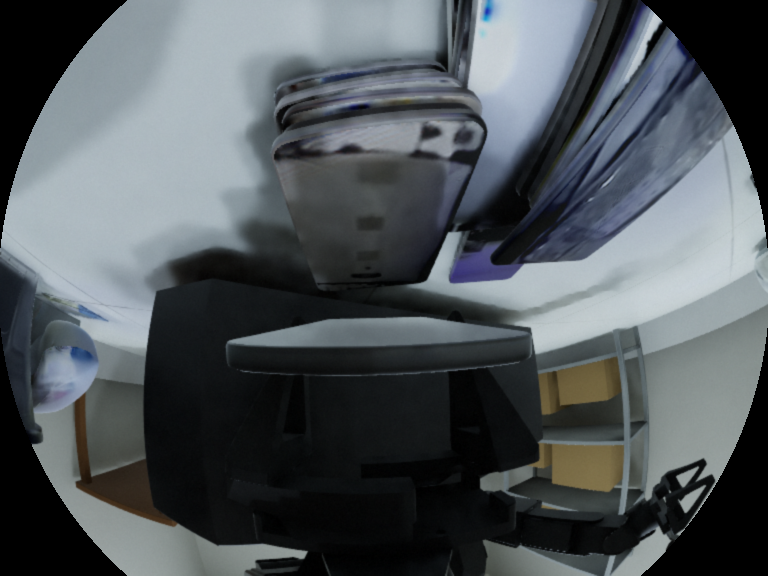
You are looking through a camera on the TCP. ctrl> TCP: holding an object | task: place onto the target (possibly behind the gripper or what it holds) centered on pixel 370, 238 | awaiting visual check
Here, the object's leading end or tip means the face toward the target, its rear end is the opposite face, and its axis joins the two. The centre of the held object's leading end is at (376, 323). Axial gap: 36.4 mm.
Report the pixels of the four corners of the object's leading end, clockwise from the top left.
(209, 343), (328, 318), (422, 316), (548, 333)
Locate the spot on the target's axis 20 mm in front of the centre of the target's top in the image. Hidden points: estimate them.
(372, 276)
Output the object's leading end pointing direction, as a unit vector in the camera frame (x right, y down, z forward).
[-0.03, -1.00, 0.08]
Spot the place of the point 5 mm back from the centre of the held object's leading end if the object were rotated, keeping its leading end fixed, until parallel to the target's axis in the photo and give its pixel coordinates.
(377, 333)
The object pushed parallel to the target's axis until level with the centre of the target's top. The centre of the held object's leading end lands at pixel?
(374, 259)
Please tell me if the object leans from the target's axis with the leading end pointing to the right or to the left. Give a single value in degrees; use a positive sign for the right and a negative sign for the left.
1
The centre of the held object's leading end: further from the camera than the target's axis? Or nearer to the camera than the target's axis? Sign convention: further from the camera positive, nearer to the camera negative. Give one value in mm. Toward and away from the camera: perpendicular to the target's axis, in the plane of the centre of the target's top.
21.0
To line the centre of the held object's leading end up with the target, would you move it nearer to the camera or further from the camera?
nearer
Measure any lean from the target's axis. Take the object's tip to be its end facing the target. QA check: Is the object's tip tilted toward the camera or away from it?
The tip is tilted 17° toward the camera.
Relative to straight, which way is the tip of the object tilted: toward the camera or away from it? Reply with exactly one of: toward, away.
toward
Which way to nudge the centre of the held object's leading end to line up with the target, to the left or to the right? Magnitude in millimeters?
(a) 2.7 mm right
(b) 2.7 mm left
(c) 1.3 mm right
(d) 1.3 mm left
d
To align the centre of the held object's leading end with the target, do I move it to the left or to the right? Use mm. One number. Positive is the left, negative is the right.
1.3
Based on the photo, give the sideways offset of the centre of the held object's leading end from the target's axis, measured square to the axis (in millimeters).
21.0 mm
